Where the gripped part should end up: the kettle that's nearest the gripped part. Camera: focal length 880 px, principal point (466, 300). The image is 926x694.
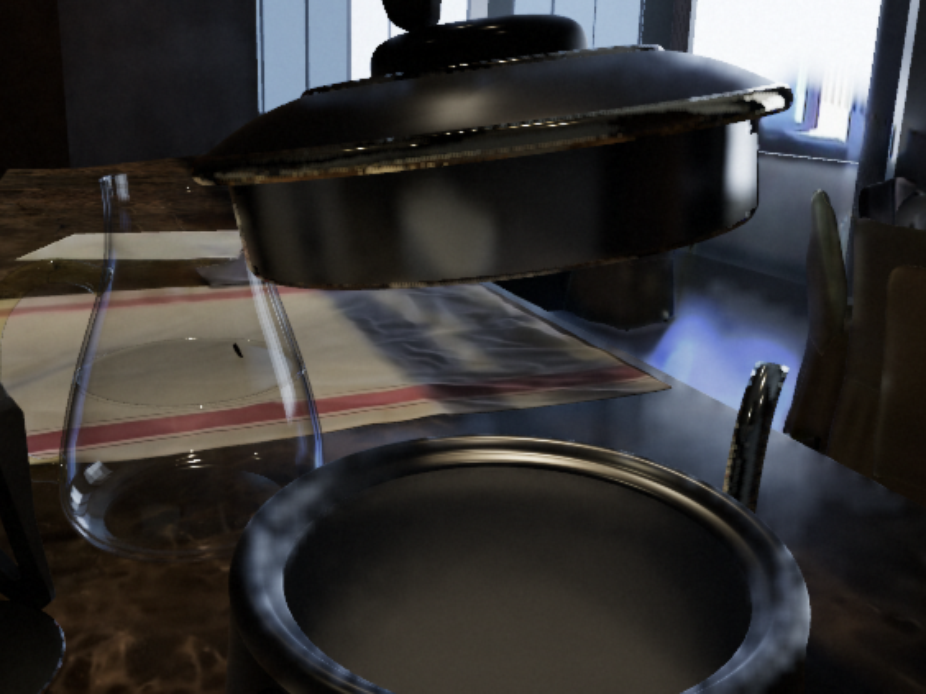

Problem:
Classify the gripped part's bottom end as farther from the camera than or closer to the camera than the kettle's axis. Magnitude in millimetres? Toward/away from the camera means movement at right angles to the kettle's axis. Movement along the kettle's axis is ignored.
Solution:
8.7 mm closer

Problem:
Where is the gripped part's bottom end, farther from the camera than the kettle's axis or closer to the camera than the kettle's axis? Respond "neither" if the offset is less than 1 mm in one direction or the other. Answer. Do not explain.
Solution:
closer

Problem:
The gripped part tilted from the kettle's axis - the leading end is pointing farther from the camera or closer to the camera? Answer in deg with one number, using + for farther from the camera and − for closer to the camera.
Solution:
-1

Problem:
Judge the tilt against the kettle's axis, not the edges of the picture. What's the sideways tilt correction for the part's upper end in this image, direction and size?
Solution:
Right, 9°

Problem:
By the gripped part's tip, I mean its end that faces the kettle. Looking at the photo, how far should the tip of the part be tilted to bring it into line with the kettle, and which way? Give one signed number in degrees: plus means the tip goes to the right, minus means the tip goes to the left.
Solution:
-9°

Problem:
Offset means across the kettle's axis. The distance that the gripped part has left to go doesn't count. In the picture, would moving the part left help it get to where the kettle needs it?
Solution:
No

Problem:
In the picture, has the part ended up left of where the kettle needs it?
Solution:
Yes
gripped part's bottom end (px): (499, 231)
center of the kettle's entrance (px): (515, 537)
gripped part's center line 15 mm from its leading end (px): (486, 124)
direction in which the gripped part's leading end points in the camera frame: [0.13, 0.97, 0.22]
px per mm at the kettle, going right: 6.1
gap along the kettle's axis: 52.3 mm
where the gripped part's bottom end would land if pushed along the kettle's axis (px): (485, 563)
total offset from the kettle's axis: 9.9 mm
